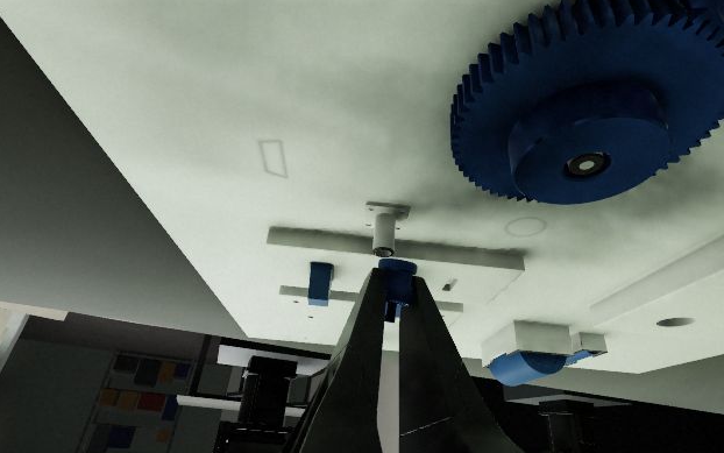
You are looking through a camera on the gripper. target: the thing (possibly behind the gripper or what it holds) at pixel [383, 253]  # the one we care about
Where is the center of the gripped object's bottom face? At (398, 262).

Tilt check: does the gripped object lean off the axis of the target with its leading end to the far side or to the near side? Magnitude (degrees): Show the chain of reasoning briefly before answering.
If it were straight, the gripped object would be seen about 65° from end-on
It's seen about 80° from end-on
Its tail end leans 80 - 65 = 15° to the far side, so its leading end points to the near side
=> Near side, 15°
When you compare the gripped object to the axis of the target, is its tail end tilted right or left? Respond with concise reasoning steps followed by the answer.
Leading end at (398, 262)
20 mm back along its center line: (390, 315)
If it were straight, that would be at (396, 314)
The difference has a component of 5.8 px left
At about 2.79 px/mm, that's 5.8 / 2.79 = 2.1 mm
Its tail end leans asin(2.1 / 20) = 6° that way, so its leading end points right
=> Left
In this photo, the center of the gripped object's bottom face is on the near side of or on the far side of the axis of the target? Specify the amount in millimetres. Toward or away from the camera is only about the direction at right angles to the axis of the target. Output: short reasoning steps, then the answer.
Leading end at (398, 262), target at (383, 253)
Gap along the axis ≈ 3.5 mm
Pushed straight on, it lands at (398, 254)
Its miss has a component of 0.0 px to the far side
Scale that way ≈ 1.15 px/mm
Offset = 0.0 / 1.15 = 0.0 mm
=> 0.0 mm
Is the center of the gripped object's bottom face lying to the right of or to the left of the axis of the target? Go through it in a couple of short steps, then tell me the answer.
Leading end at (398, 262), target at (383, 253)
Gap along the axis ≈ 3.5 mm
Pushed straight on, it lands at (398, 254)
Its miss has a component of 15.5 px right
Scale that way ≈ 2.61 px/mm
Offset = 15.5 / 2.61 = 5.9 mm
=> Right
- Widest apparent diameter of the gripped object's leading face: 39 px
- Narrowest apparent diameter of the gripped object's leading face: 7 px
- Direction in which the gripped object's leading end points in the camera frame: [0.16, -0.96, 0.24]
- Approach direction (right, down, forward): [0.07, -0.87, 0.49]
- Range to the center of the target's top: 14.7 cm
